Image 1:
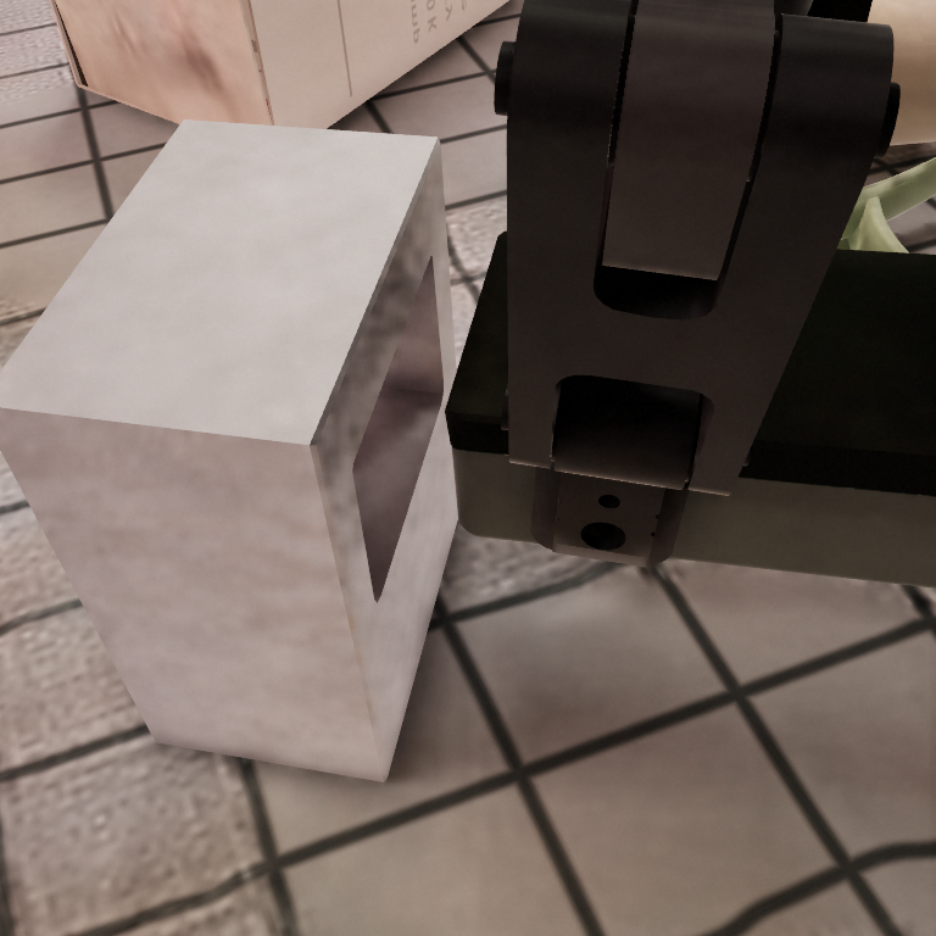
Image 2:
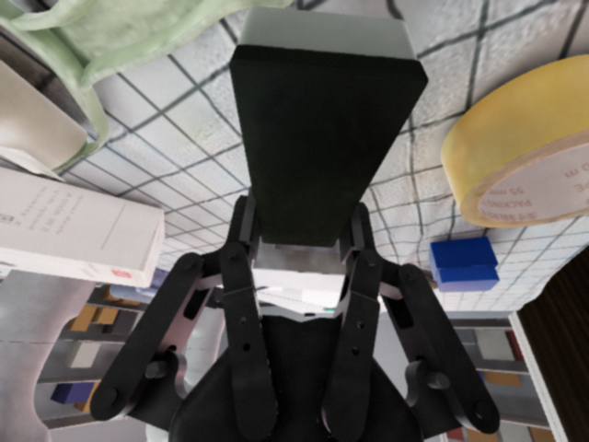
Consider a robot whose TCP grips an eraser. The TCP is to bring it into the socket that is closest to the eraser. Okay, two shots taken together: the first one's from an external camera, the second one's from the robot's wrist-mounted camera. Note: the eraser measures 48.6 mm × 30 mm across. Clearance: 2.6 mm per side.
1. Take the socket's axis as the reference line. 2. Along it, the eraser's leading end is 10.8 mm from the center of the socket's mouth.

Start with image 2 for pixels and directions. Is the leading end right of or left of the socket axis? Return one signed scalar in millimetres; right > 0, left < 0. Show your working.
Leading end at (298, 226), socket at (310, 229)
Gap along the axis ≈ 10.8 mm
Pushed straight in, it lands at (297, 233)
Its miss has a component of 11.8 px left
Scale that way ≈ 1.35 px/mm
Offset = 11.8 / 1.35 = 8.7 mm
Answer: -8.7
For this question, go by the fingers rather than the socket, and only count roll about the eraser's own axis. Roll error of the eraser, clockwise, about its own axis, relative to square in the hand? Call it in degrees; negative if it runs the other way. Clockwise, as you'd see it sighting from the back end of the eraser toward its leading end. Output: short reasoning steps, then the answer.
Across its leading end, its midline runs from (264, 224) to (331, 228)
Square in the fingers, that would run from (264, 224) to (331, 228)
So it's rolled about 0°
Answer: 0
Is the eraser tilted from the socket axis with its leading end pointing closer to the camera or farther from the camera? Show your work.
If it were straight, the eraser would be seen about 29° from end-on
It's seen about 27° from end-on
Its back end leans 29 - 27 = 2° closer to the camera, so its leading end points farther from the camera
Answer: farther
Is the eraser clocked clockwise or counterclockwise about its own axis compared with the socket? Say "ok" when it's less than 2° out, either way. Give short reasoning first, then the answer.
Across its leading end, its midline runs from (264, 224) to (331, 228)
Matched to the socket, that would run from (264, 223) to (331, 229)
So it's rolled about 1° counterclockwise
Answer: ok
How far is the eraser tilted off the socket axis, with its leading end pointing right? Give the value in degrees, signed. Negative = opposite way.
0
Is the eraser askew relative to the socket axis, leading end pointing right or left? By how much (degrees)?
0°
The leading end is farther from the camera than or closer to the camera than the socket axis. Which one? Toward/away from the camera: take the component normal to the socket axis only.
closer
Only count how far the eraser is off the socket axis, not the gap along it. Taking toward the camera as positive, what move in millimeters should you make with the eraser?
-5.5 mm
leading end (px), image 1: (476, 378)
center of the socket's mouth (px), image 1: (405, 426)
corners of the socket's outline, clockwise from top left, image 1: (432, 250), (444, 394), (376, 610), (350, 470)
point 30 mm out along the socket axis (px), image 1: (577, 446)
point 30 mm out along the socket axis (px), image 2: (315, 207)
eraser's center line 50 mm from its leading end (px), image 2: (305, 181)
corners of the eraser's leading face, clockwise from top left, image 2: (266, 206), (331, 210), (332, 248), (262, 244)
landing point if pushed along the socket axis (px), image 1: (416, 371)
